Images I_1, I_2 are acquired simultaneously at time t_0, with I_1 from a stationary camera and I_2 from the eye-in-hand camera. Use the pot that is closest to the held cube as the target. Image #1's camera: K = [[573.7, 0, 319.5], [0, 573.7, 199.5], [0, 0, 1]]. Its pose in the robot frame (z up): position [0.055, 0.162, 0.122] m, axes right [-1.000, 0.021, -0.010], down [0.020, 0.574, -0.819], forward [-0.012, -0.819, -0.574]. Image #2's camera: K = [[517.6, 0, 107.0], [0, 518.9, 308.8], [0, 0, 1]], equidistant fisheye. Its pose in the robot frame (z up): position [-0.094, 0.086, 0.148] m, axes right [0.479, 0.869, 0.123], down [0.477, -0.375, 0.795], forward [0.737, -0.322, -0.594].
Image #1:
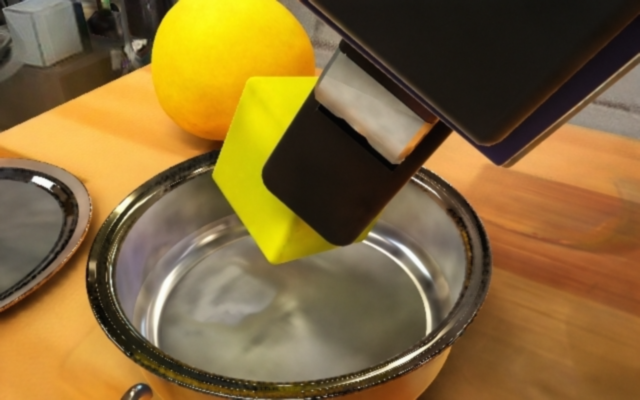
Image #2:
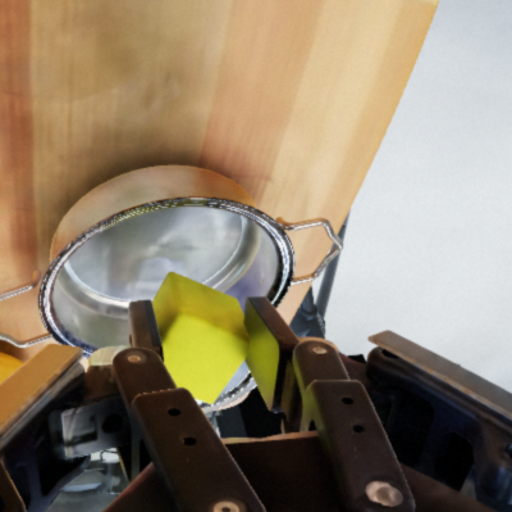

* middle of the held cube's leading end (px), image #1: (288, 210)
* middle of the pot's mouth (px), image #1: (291, 232)
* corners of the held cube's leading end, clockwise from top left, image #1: (208, 176), (302, 164), (365, 243), (270, 269)
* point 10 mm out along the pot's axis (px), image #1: (289, 200)
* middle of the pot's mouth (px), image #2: (170, 298)
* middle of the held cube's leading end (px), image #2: (185, 315)
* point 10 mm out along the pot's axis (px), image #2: (175, 319)
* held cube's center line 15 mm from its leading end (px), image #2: (191, 338)
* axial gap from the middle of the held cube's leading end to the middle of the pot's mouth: 10.0 mm
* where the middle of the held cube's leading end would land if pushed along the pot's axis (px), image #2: (180, 294)
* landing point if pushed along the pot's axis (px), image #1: (289, 242)
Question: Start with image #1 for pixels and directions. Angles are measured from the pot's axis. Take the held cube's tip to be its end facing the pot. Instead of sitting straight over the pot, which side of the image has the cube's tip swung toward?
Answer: Left
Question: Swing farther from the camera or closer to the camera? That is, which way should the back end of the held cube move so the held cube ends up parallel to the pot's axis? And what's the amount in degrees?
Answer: 7° farther
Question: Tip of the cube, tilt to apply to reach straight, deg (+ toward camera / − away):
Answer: 7°
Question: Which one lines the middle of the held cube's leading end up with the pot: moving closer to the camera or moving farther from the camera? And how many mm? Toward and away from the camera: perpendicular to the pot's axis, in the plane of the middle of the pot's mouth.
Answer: 4.0 mm farther
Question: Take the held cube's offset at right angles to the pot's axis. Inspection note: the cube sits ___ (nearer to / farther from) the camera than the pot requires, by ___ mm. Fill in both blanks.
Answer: Nearer to, 4.0 mm
